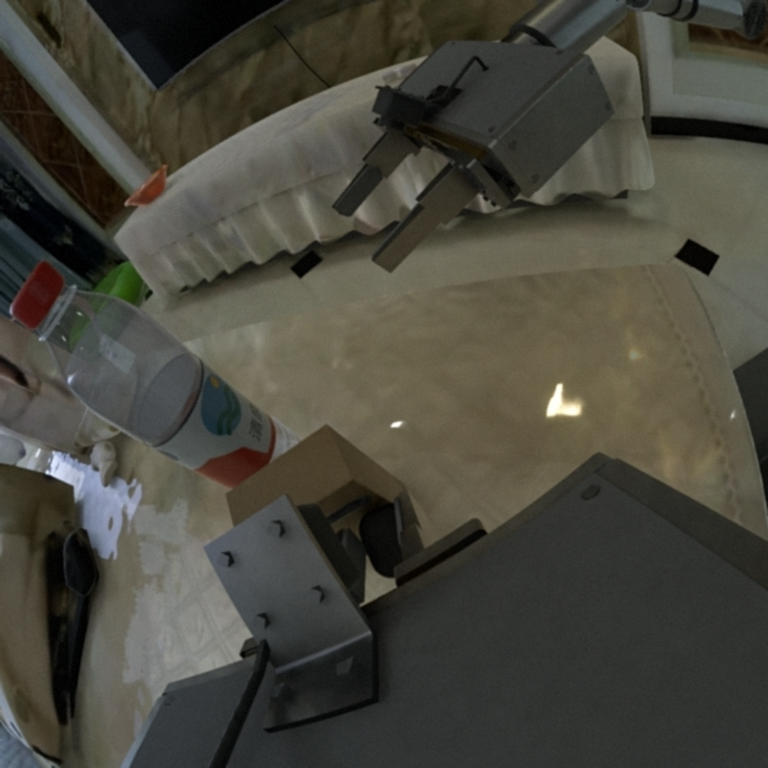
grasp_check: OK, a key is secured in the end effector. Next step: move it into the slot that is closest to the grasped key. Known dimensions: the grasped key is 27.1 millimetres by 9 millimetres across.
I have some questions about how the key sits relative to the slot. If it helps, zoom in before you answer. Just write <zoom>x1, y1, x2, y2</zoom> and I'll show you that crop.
<zoom>270, 450, 450, 630</zoom>
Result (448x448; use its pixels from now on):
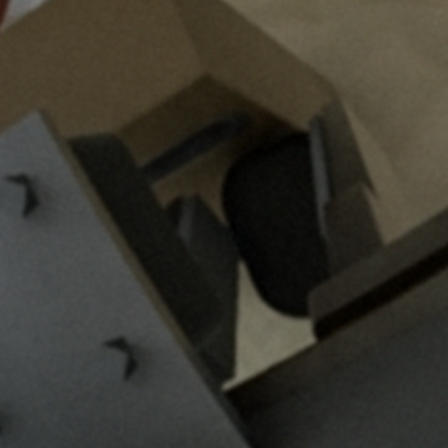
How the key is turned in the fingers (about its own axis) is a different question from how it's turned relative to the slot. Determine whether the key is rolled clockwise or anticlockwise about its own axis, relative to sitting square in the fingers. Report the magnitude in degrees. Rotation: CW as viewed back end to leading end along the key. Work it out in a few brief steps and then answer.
Across its leading end, its midline runs from [229, 162] to [308, 126]
Square in the fingers, that would run from [232, 164] to [306, 123]
So it's rolled about 12° clockwise
Final answer: 12° clockwise
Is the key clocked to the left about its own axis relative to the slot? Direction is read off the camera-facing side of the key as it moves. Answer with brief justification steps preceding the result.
Across its leading end, its midline runs from [229, 162] to [308, 126]
Matched to the slot, that would run from [232, 164] to [306, 124]
So it's rolled about 11° to the right
Final answer: no
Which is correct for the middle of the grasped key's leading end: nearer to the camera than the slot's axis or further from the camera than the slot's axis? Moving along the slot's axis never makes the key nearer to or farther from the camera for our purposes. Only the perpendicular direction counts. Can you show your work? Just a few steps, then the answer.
Leading end at [269, 144], slot at [171, 161]
Gap along the axis ≈ 0.6 mm
Pushed straight in, it lands at [267, 142]
Its miss has a component of 22.7 px further from the camera
Scale that way ≈ 1.97 px/mm
Offset = 22.7 / 1.97 = 11.5 mm
Final answer: further
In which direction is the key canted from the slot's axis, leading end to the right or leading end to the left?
right
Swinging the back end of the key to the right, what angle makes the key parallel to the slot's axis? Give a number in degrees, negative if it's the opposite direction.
3
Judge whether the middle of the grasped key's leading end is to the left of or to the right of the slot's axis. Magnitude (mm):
18.2 mm right
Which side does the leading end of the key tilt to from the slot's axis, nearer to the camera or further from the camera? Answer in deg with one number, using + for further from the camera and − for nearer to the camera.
-1
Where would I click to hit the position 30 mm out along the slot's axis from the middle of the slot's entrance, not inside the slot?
[237, 302]
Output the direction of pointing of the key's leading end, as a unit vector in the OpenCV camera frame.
[-0.37, -0.70, 0.61]
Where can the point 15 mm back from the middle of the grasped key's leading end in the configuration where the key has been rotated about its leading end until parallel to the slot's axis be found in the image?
[302, 208]
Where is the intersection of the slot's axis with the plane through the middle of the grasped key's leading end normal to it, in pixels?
[173, 163]
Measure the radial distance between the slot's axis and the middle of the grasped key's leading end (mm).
21.5
